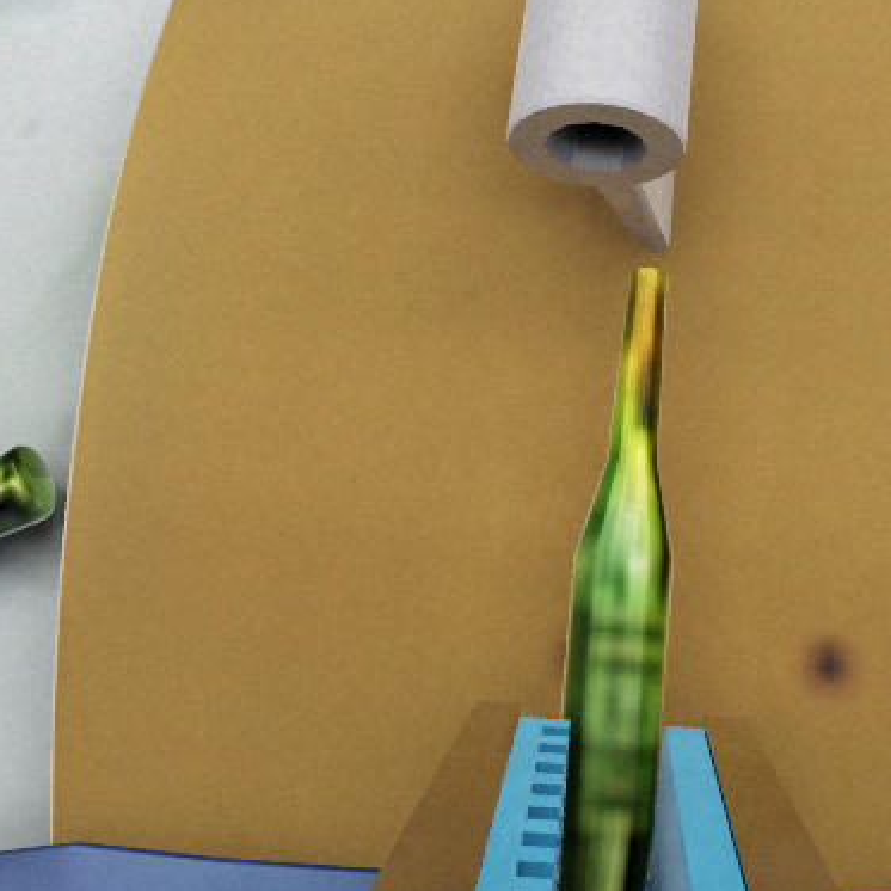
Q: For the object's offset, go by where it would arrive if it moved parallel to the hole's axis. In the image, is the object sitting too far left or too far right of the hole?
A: Right
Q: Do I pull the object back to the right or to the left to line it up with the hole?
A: left
